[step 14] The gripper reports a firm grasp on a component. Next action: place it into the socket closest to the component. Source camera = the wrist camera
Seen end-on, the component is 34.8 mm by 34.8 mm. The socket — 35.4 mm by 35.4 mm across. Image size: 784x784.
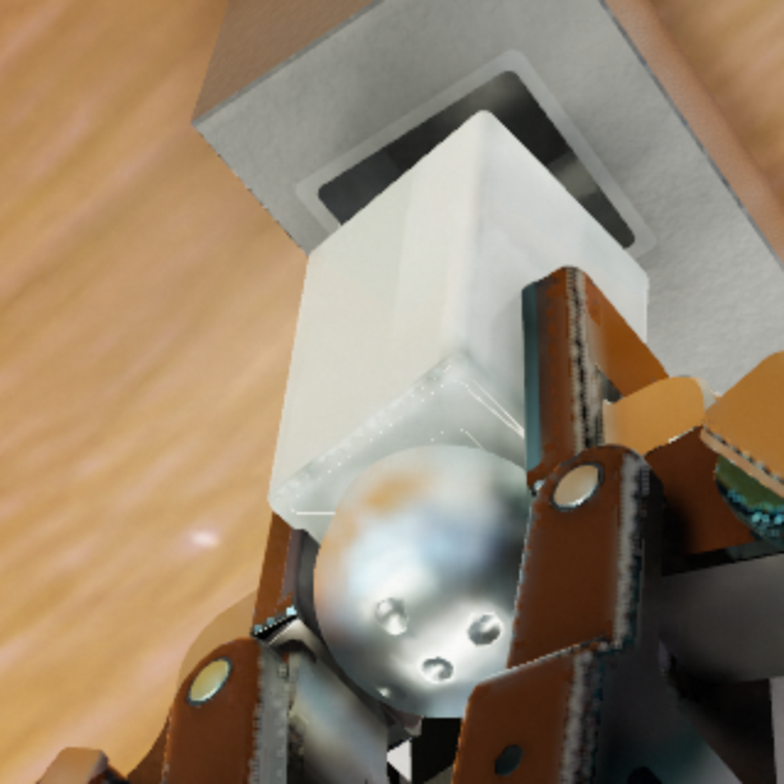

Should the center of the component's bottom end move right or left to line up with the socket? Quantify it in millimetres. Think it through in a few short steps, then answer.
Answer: Leading end at (477, 265), socket at (477, 216)
Gap along the axis ≈ 14.7 mm
Pushed straight in, it lands at (474, 213)
Its miss has a component of 3.2 px left
Scale that way ≈ 6.65 px/mm
Offset = 3.2 / 6.65 = 0.5 mm
Answer: Right, 0.5 mm
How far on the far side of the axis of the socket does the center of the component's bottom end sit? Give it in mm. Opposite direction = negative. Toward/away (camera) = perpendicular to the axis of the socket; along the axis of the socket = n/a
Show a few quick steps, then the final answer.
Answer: Leading end at (477, 265), socket at (477, 216)
Gap along the axis ≈ 14.7 mm
Pushed straight in, it lands at (474, 213)
Its miss has a component of 3.4 px toward the camera
Scale that way ≈ 5.75 px/mm
Offset = 3.4 / 5.75 = 0.6 mm
Answer: -0.6
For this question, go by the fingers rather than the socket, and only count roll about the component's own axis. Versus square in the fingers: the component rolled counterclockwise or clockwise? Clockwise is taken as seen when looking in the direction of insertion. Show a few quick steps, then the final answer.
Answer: Across its leading end, its midline runs from (392, 181) to (559, 345)
Square in the fingers, that would run from (404, 172) to (546, 353)
So it's rolled about 7° counterclockwise
Answer: Counterclockwise
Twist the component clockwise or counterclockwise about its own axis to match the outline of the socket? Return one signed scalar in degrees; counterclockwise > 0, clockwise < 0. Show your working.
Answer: Across its leading end, its midline runs from (392, 181) to (559, 345)
Matched to the socket, that would run from (407, 170) to (544, 354)
So it's rolled about 9° counterclockwise
Answer: -9
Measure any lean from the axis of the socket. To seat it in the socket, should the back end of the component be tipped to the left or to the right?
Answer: right
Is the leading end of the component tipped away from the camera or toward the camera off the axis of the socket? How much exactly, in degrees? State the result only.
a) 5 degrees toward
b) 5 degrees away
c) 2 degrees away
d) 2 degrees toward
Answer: b
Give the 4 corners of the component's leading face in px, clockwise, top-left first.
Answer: (305, 254), (485, 103), (652, 276), (470, 411)
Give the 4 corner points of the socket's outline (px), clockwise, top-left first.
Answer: (312, 191), (511, 66), (639, 241), (447, 350)
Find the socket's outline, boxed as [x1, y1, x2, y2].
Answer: [312, 66, 639, 350]
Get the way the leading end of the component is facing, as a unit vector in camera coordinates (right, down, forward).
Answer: [0.07, -0.43, 0.90]
